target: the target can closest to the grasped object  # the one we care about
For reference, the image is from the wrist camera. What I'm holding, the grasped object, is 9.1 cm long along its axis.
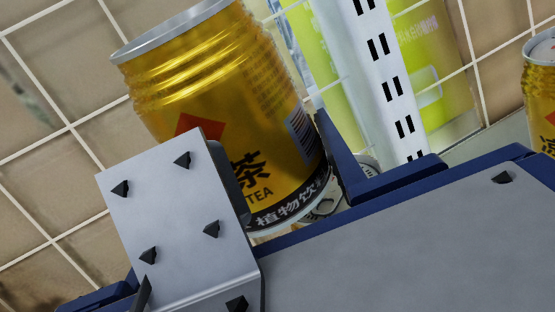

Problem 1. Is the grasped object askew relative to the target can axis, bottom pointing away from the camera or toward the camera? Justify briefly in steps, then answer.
If it were straight, the grasped object would be seen about 60° from end-on
It's seen about 59° from end-on
Its tail end leans 60 - 59 = 1° toward the camera, so its bottom points away from the camera
Answer: away
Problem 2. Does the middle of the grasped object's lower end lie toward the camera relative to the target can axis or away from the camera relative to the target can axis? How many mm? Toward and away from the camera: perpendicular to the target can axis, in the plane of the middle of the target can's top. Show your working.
Bottom at (272, 189), target can at (330, 184)
Gap along the axis ≈ 19.3 mm
Pushed straight on, it lands at (288, 217)
Its miss has a component of 9.9 px toward the camera
Scale that way ≈ 1.04 px/mm
Offset = 9.9 / 1.04 = 9.5 mm
Answer: toward, 9.5 mm
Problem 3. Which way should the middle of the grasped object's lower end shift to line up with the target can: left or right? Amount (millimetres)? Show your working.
Bottom at (272, 189), target can at (330, 184)
Gap along the axis ≈ 19.3 mm
Pushed straight on, it lands at (288, 217)
Its miss has a component of 52.5 px left
Scale that way ≈ 1.86 px/mm
Offset = 52.5 / 1.86 = 28.2 mm
Answer: right, 28.2 mm
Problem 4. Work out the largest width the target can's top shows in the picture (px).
109 px
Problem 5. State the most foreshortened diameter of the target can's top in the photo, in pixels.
59 px
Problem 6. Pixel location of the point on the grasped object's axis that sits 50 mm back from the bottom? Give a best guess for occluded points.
(224, 107)
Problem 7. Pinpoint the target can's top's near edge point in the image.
(349, 213)
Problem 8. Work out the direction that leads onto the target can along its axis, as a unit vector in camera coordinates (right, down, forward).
[0.42, 0.80, 0.43]
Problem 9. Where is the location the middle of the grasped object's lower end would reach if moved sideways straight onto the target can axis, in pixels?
(317, 156)
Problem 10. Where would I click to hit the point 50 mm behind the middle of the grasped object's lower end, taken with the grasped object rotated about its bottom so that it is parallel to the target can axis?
(225, 105)
